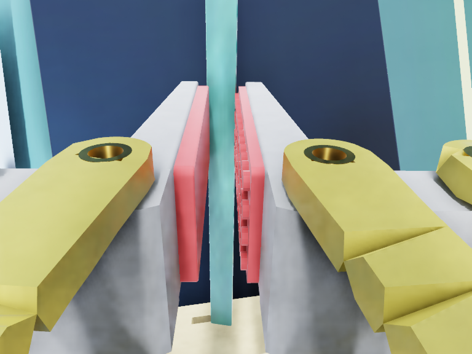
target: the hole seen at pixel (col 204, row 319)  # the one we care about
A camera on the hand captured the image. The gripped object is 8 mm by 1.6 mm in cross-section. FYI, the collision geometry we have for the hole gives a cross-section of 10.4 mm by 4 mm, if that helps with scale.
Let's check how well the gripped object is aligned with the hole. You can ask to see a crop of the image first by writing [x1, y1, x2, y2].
[170, 224, 300, 354]
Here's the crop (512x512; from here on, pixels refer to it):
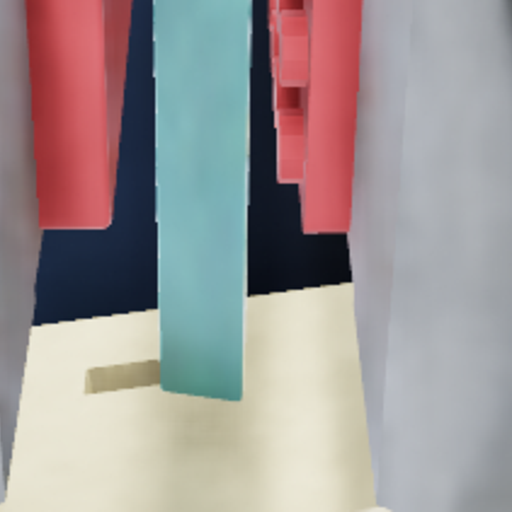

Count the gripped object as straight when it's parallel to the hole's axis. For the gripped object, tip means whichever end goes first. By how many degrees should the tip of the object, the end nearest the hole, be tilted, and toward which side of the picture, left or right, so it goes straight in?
7° to the right

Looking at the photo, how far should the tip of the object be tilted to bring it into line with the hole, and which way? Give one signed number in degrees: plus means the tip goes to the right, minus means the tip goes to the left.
7°

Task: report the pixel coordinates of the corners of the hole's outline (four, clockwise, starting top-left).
(85, 368), (184, 355), (184, 381), (83, 395)

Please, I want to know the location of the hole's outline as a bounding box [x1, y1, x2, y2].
[83, 355, 184, 395]

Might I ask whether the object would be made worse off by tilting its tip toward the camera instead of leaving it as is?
No

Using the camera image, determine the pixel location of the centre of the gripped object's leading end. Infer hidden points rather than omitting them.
(202, 391)

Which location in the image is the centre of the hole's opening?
(134, 375)

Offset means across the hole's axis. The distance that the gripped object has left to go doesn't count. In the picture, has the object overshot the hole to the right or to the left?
It has overshot to the right.

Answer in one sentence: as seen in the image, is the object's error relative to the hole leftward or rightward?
Its error is rightward.

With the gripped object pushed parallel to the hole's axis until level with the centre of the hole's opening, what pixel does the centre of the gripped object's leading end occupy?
(209, 432)

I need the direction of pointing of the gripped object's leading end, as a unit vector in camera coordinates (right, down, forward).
[-0.02, 0.90, 0.44]

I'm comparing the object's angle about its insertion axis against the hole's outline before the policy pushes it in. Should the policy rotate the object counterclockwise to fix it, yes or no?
Yes.

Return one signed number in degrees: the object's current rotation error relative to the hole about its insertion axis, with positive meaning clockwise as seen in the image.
12

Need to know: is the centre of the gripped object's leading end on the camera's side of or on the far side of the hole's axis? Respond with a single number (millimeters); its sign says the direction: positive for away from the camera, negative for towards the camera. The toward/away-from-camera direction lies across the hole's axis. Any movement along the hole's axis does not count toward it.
-10.8

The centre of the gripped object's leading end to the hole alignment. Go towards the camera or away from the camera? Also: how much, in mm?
10.8 mm away

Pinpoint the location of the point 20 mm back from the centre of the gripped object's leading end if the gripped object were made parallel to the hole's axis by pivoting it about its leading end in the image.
(171, 216)

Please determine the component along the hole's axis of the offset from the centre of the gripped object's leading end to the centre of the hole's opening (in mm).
5.0
